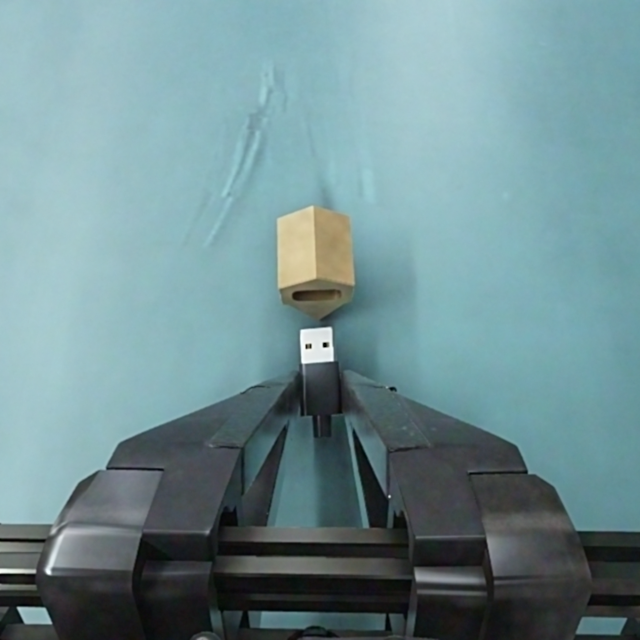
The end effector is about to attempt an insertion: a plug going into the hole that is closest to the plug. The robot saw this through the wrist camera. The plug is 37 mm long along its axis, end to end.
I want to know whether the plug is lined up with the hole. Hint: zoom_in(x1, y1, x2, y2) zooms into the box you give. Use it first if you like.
zoom_in(180, 240, 380, 440)
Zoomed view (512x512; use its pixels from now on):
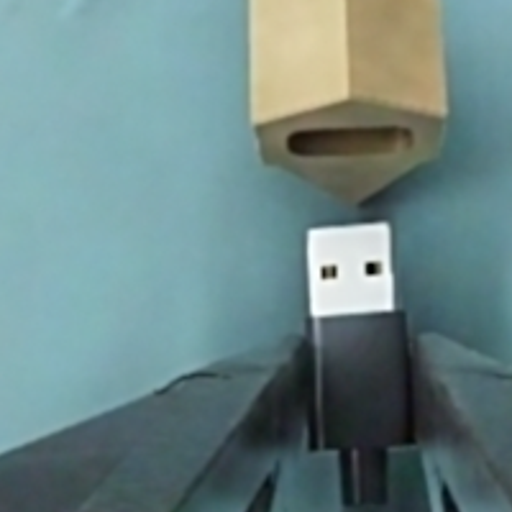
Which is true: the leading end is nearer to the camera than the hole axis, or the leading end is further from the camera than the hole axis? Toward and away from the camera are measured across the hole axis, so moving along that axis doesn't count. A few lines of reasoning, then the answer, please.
Leading end at x=352, y=230, hole at x=350, y=142
Gap along the axis ≈ 9.9 mm
Pushed straight in, it lands at x=349, y=163
Its miss has a component of 21.6 px further from the camera
Scale that way ≈ 2.68 px/mm
Offset = 21.6 / 2.68 = 8.1 mm
=> Further
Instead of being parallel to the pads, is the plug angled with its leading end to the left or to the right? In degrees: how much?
Left, 3°
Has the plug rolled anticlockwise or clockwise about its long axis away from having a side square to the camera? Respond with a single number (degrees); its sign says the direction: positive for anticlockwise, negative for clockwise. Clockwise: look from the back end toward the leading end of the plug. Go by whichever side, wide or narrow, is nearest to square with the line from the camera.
10
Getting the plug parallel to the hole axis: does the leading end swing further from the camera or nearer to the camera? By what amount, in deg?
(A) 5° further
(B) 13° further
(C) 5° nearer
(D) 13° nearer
A
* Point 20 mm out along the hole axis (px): x=355, y=285
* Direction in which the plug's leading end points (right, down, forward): [-0.05, -0.97, 0.24]
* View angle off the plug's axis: 77°
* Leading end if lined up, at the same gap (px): x=352, y=211
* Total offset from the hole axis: 8.1 mm
